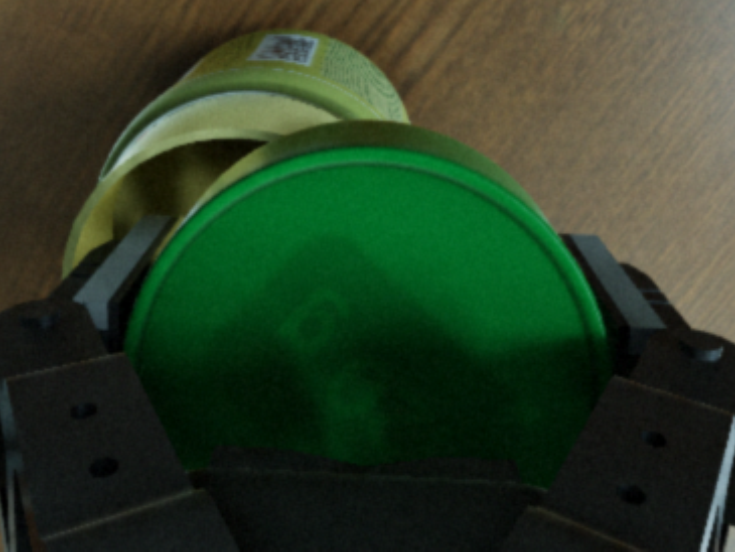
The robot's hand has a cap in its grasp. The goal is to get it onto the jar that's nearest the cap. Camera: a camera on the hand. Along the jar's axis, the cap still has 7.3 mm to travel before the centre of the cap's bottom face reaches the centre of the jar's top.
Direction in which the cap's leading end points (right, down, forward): [0.02, -0.06, 1.00]
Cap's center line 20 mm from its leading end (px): (365, 384)
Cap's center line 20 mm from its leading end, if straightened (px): (363, 408)
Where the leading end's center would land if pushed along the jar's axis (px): (366, 305)
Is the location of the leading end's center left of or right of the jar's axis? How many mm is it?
Right, 21.8 mm
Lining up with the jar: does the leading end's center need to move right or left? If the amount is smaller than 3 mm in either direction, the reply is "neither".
Left
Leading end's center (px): (365, 328)
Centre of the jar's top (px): (239, 298)
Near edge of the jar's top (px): (265, 129)
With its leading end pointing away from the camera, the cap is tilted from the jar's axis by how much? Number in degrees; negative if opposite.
10.4
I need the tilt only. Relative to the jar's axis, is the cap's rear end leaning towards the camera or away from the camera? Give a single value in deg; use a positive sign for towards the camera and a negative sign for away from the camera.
10.4
